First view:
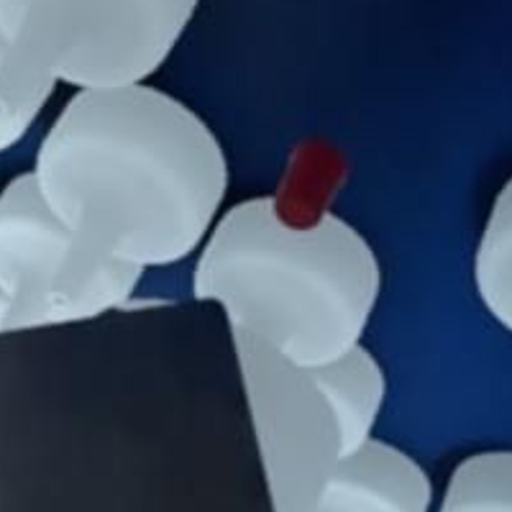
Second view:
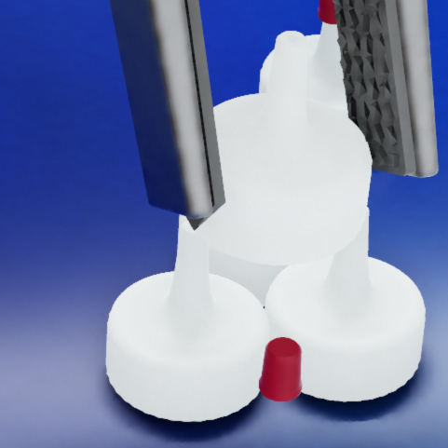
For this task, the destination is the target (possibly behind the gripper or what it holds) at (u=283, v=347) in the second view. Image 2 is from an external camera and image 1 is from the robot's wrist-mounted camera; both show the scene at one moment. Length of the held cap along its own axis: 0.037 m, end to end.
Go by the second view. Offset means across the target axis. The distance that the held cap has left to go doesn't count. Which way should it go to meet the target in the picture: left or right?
Right

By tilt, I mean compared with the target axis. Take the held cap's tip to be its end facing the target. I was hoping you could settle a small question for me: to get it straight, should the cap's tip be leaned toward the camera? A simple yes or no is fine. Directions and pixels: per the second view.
Yes

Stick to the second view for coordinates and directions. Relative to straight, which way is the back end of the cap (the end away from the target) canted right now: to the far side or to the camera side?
Camera side

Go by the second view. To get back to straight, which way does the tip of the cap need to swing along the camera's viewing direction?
Toward the camera
